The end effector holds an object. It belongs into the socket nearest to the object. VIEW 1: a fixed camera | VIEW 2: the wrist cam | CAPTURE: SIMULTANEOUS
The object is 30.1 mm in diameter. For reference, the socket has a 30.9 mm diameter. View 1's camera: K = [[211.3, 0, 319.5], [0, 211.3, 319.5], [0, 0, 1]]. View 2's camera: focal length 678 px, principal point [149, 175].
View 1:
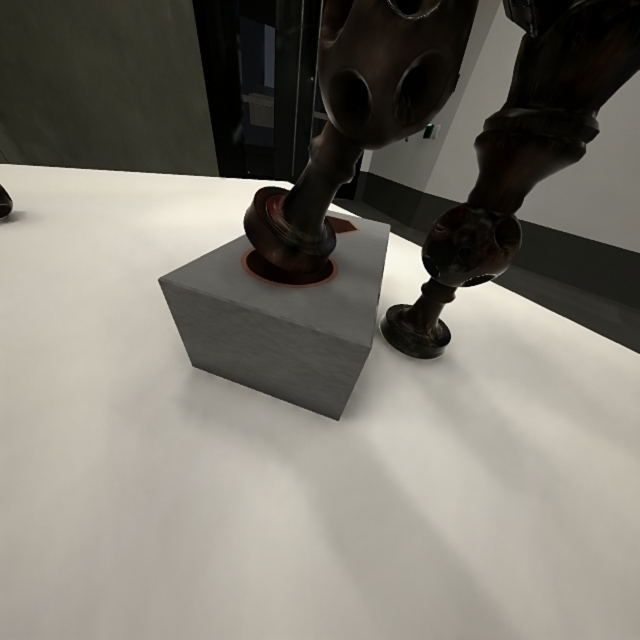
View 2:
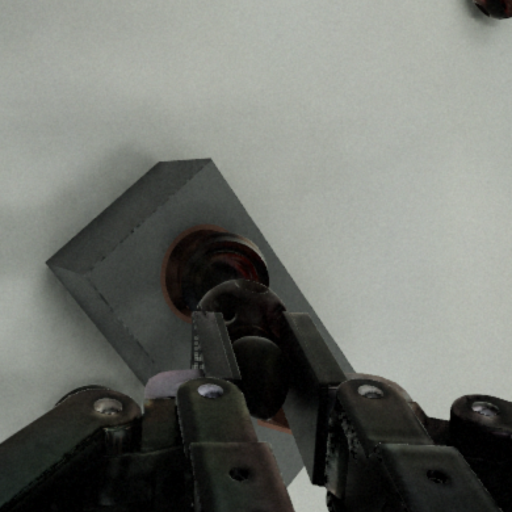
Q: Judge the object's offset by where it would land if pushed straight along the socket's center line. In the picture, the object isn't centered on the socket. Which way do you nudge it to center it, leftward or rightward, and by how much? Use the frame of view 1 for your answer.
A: Rightward, 2 mm
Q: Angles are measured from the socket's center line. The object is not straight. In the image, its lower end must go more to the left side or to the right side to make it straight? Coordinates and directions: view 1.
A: right
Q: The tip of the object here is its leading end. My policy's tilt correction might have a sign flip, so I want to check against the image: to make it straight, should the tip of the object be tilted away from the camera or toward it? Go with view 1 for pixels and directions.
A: The tip should be tilted toward the camera.
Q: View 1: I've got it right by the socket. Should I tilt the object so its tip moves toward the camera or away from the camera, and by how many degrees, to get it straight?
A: Tip toward the camera, 17°
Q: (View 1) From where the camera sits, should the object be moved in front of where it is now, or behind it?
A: in front
